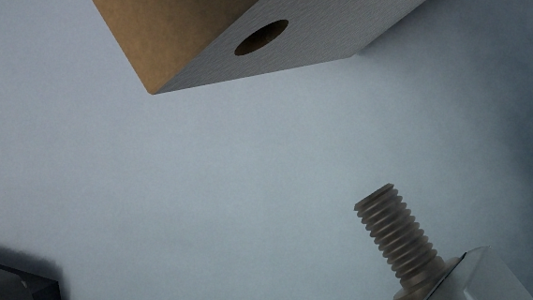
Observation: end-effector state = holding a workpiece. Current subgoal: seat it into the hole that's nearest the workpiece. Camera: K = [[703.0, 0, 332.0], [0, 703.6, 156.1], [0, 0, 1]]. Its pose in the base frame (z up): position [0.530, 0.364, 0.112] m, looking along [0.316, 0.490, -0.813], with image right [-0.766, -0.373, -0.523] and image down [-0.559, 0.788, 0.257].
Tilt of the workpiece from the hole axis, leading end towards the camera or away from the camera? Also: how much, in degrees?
Away, 1.0 degrees
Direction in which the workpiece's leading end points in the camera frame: [-0.54, -0.84, 0.09]

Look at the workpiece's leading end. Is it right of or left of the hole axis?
Right

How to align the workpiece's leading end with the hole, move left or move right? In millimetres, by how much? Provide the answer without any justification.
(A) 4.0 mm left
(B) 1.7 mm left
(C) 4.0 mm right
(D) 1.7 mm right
B

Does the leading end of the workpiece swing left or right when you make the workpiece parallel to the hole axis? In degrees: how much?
Right, 0.7 degrees
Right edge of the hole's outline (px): (288, 21)
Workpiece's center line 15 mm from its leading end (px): (421, 271)
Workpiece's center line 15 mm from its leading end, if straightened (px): (420, 272)

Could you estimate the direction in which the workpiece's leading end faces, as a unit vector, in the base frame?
[0.91, -0.42, -0.01]
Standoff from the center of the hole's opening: 31.2 mm
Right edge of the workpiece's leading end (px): (392, 180)

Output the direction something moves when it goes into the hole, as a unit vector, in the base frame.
[0.90, -0.43, 0.00]
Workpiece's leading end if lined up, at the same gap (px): (362, 199)

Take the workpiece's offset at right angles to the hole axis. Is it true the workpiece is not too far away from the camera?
No

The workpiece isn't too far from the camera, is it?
Yes, it is.
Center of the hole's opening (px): (261, 37)
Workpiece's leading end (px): (371, 193)
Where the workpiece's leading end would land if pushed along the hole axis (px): (272, 35)

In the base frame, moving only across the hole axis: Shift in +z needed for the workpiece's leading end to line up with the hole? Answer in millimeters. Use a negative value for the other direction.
3.0
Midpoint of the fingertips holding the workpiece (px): (459, 299)

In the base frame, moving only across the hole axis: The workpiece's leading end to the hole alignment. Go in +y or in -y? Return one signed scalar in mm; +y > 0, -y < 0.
0.0
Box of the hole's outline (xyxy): [234, 19, 288, 55]
